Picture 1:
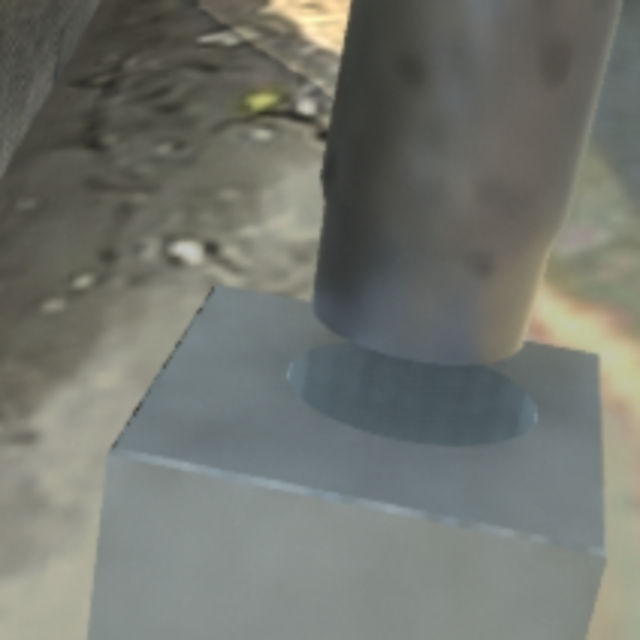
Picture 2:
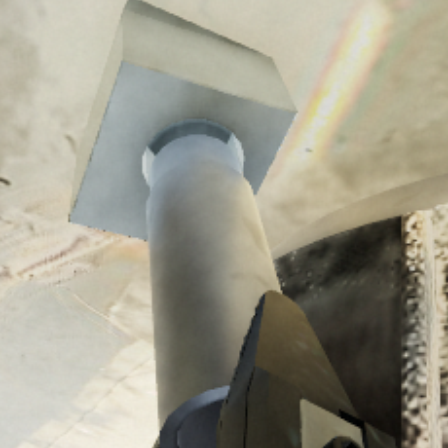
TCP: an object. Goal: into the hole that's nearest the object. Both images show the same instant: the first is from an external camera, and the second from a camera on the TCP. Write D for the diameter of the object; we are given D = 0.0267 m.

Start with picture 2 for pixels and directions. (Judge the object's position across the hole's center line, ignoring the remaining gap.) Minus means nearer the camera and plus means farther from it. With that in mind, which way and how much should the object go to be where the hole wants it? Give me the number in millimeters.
+2.1 mm
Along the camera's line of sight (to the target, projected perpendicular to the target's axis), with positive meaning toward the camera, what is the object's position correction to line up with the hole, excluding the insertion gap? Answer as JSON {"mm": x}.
{"mm": -2.1}
